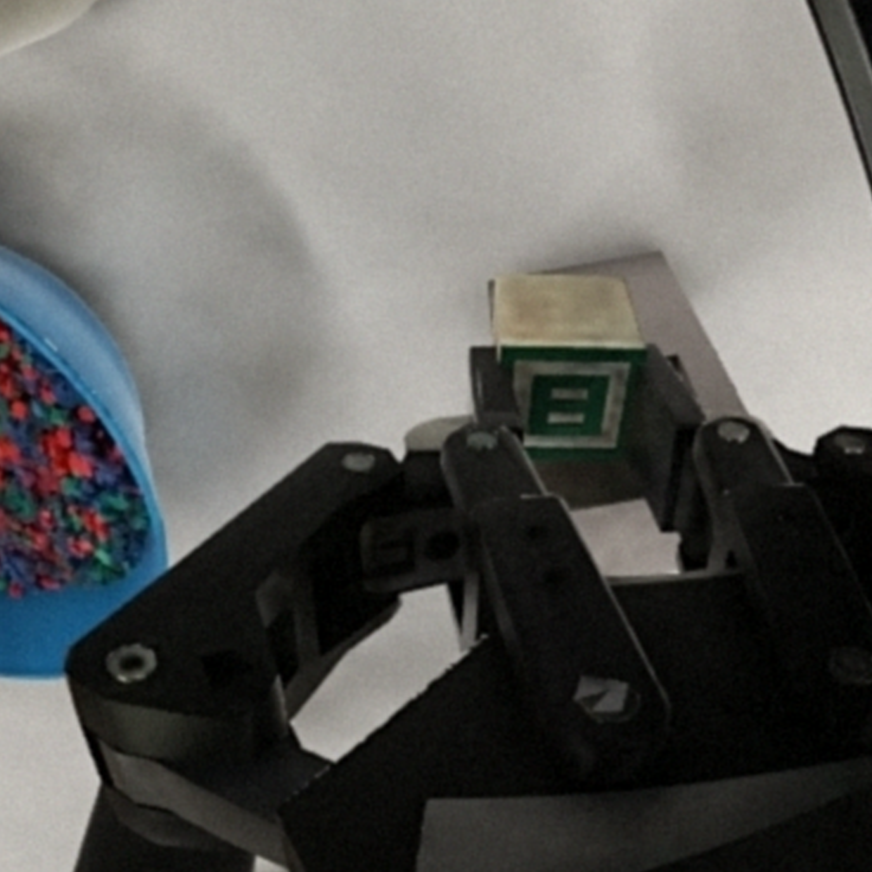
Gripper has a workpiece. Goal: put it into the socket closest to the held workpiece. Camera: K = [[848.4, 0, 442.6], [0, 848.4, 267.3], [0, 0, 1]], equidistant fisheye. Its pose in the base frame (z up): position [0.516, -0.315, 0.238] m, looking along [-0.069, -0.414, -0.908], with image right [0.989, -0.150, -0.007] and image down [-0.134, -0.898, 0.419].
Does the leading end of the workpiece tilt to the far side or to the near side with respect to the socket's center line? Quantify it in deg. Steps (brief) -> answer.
If it were straight, the workpiece would be seen about 54° from end-on
It's seen about 51° from end-on
Its tail end leans 54 - 51 = 3° to the near side, so its leading end points to the far side
Final answer: far side, 3 deg
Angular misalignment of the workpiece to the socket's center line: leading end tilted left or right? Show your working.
Leading end at (555, 417)
20 mm back along its center line: (564, 342)
If it were straight, that would be at (542, 339)
The difference has a component of 21.1 px right
At about 4.87 px/mm, that's 21.1 / 4.87 = 4.3 mm
Its tail end leans asin(4.3 / 20) = 12° that way, so its leading end points left
Final answer: left
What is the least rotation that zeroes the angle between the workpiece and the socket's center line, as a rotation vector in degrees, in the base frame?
[-5, 0, 12]
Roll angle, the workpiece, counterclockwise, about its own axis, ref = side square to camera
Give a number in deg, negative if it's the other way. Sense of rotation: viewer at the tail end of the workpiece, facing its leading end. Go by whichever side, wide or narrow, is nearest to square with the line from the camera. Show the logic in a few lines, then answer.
Across its leading end, its midline runs from (491, 416) to (618, 417)
Square to the camera, that would run from (491, 409) to (618, 424)
So it's rolled about 9° counterclockwise
Final answer: 9
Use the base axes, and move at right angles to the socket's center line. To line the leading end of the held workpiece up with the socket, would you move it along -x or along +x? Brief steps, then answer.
Move right ≈ 17.6 mm, along [1.00, 0.04, 0.07]
Move to the far side ≈ 12.7 mm, along [0.07, 0.00, -1.00]
x: 17.6 × 1.0 + 12.7 × 0.07 = 18.5 mm
Final answer: +x
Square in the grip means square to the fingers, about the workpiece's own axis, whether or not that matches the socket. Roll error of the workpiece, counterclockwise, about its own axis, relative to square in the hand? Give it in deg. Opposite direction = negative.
-3
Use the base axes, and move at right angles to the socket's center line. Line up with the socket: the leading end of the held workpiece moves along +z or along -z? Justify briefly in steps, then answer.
Move right ≈ 17.6 mm, along [1.00, 0.04, 0.07]
Move to the far side ≈ 12.7 mm, along [0.07, 0.00, -1.00]
z: 17.6 × 0.07 + 12.7 × -1.0 = -11.5 mm
Final answer: -z
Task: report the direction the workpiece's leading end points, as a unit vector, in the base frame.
[-0.17, -0.98, -0.09]
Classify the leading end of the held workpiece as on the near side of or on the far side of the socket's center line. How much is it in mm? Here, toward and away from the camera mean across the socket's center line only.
near side, 12.7 mm
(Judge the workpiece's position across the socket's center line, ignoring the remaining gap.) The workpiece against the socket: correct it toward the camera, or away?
away
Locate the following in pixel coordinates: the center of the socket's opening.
(631, 397)
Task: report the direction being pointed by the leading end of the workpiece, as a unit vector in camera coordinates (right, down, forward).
[-0.02, 0.87, 0.50]
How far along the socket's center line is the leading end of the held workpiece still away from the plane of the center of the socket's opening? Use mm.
6.2 mm
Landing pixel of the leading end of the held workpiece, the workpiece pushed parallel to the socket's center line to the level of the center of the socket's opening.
(558, 439)
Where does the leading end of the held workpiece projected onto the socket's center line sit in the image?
(629, 375)
